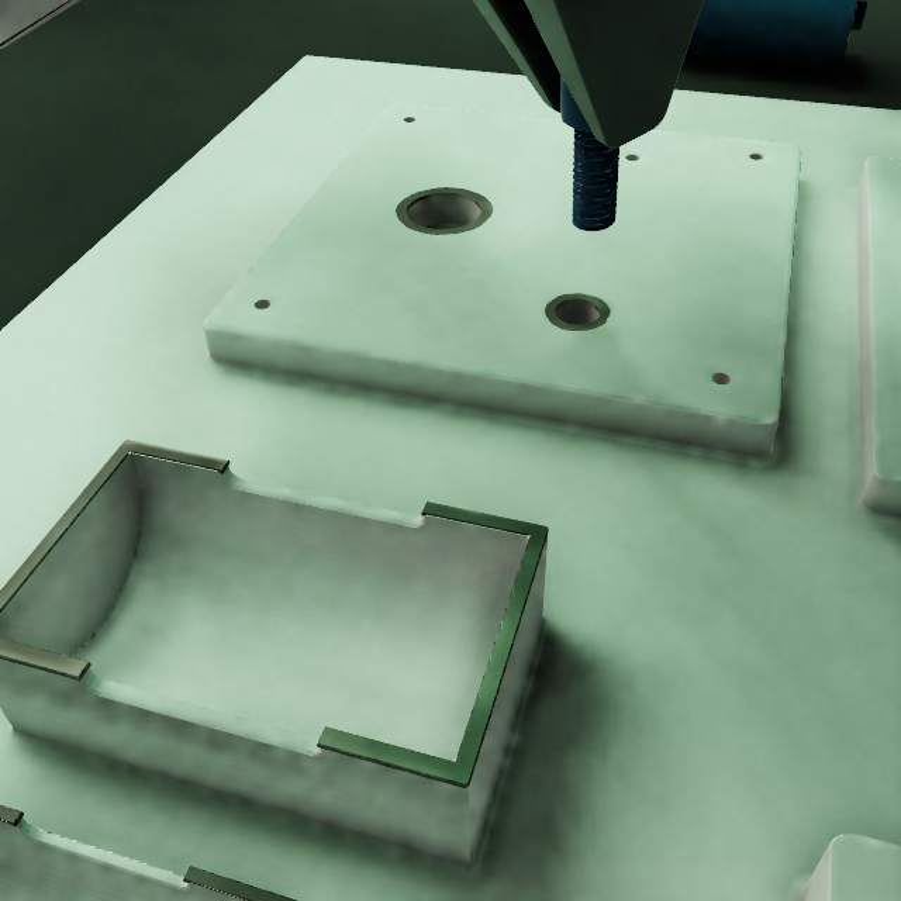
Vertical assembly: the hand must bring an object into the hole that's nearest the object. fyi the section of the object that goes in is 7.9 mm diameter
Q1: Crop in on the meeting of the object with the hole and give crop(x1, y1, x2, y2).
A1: crop(440, 80, 750, 390)
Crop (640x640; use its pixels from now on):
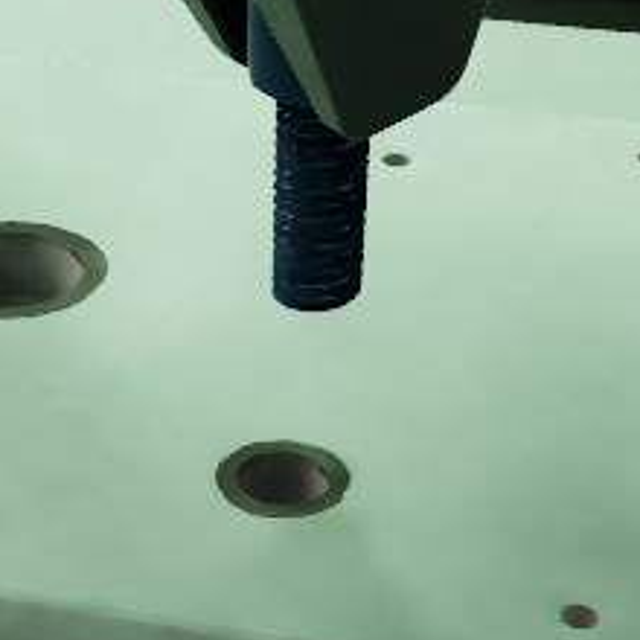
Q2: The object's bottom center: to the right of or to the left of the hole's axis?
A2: Right
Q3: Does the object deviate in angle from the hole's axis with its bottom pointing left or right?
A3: Right
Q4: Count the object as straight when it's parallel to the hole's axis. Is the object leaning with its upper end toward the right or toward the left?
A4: Its upper end is leaning toward the left.
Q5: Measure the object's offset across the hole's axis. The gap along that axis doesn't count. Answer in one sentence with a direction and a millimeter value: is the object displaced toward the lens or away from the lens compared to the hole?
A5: It is displaced 1 mm away from the lens.
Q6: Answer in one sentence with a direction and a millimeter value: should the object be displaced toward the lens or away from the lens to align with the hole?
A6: It should be displaced 1 mm toward the lens.
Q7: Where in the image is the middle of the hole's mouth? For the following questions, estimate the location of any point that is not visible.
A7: (282, 478)
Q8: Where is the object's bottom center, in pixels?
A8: (316, 288)
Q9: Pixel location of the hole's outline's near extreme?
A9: (279, 505)
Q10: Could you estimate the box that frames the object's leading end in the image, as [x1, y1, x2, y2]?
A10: [271, 265, 361, 313]
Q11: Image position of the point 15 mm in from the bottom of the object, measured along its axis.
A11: (322, 130)
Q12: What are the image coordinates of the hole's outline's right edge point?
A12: (329, 481)
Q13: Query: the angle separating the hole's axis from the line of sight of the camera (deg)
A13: 56°
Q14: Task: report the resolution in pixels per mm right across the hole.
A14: 10.6
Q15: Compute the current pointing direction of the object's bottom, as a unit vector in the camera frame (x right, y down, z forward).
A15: [0.07, 0.70, 0.71]
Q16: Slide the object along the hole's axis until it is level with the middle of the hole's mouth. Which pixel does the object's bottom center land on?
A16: (300, 472)
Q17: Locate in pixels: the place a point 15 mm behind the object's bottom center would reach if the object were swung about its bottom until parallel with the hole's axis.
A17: (330, 126)
